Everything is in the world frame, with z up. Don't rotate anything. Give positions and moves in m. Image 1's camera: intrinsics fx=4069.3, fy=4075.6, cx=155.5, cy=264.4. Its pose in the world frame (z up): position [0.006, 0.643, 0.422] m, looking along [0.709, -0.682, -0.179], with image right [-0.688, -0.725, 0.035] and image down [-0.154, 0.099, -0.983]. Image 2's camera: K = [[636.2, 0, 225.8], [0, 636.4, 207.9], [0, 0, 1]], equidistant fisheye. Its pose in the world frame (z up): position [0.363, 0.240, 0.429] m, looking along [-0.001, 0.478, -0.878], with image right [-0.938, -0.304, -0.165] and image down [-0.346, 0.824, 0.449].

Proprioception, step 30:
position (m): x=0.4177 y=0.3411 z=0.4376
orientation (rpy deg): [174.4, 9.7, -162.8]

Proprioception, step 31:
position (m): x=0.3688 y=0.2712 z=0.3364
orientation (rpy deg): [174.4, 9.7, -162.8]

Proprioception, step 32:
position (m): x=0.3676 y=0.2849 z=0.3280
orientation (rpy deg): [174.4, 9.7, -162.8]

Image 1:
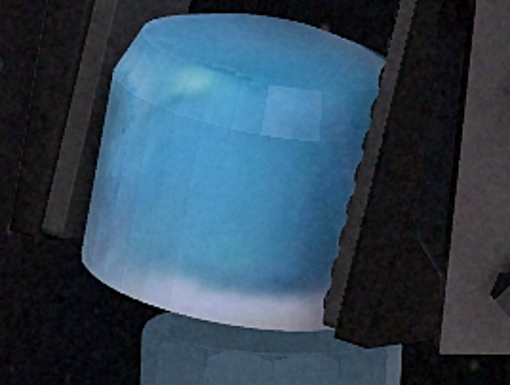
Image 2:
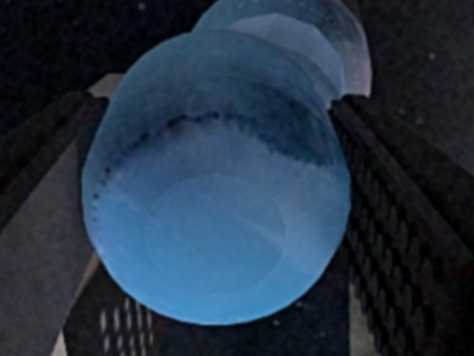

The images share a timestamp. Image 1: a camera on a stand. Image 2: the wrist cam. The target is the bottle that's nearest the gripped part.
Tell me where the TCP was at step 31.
x=0.3688 y=0.2712 z=0.3364

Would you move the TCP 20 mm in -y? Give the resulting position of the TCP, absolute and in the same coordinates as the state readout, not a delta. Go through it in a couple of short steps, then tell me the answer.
Now at x=0.3676 y=0.2849 z=0.3280
Move by x=0.0000 y=-0.0200 z=0.0000
x: 0.3676 + 0.0000 = 0.3676
y: 0.2849 - 0.0200 = 0.2649
z: 0.3280 + 0.0000 = 0.3280
Answer: x=0.3676 y=0.2649 z=0.3280

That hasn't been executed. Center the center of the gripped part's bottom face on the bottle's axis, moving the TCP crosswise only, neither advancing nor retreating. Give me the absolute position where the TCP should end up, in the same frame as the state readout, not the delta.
x=0.3616 y=0.2831 z=0.3280
